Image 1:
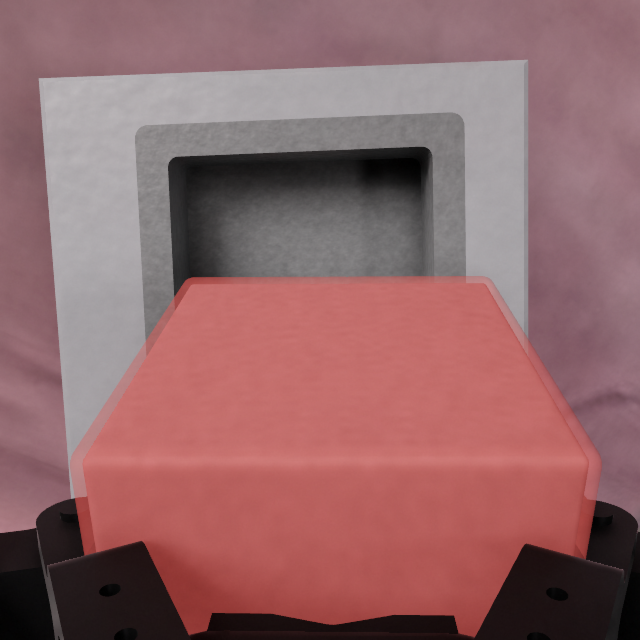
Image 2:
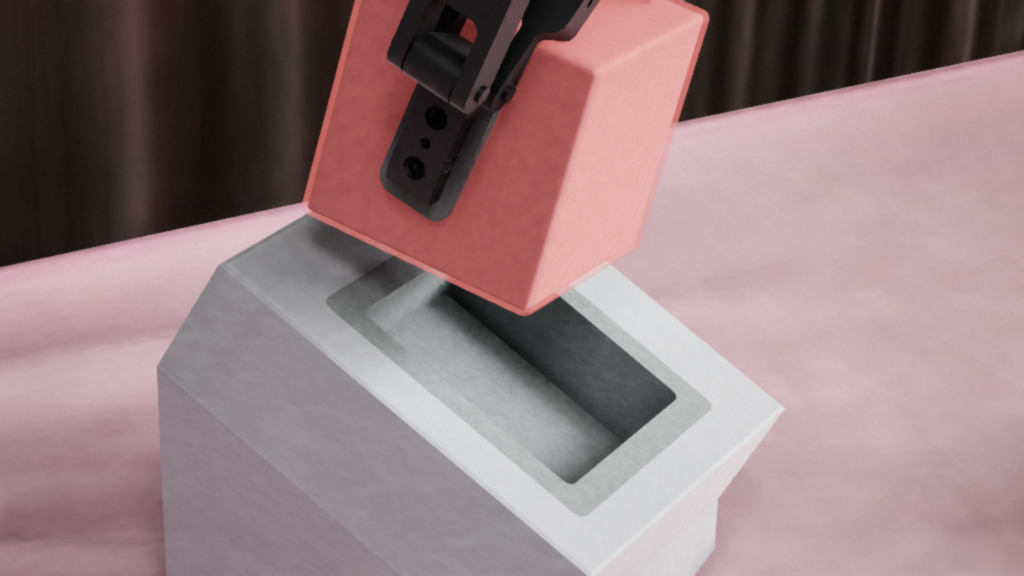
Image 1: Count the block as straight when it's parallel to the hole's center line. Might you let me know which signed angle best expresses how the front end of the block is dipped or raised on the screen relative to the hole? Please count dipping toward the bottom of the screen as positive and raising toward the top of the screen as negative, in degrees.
-17°

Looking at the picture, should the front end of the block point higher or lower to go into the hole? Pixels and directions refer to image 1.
lower

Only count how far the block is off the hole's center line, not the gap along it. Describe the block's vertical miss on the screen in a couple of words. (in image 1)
Too far down

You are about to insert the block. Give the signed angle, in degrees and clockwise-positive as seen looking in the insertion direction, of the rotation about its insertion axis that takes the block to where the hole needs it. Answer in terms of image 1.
-2°

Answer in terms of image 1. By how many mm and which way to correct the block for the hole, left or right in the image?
9.0 mm left

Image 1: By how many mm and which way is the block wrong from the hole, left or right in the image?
9.0 mm right

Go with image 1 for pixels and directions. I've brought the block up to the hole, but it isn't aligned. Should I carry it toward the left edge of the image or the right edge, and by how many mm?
The left edge, 9.0 mm
